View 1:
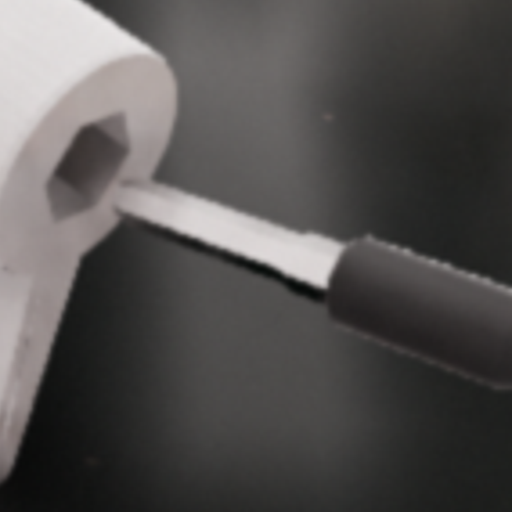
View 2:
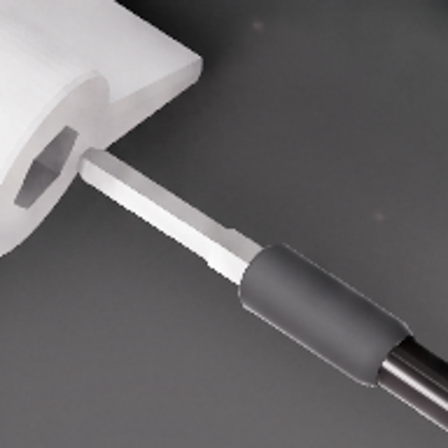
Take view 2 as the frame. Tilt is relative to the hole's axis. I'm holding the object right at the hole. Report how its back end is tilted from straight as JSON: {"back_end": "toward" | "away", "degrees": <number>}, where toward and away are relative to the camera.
{"back_end": "toward", "degrees": 14.0}

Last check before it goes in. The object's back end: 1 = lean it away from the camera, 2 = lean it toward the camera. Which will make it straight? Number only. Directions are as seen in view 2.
1

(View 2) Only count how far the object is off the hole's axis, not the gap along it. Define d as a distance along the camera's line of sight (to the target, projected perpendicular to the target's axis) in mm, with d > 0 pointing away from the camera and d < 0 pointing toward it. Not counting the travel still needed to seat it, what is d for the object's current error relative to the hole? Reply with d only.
0.8

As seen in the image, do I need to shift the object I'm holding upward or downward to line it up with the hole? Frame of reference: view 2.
downward

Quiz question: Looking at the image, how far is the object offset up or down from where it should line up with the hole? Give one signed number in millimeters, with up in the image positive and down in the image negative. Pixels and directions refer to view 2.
+2.7 mm

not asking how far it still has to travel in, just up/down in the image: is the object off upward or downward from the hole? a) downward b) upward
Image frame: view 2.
b
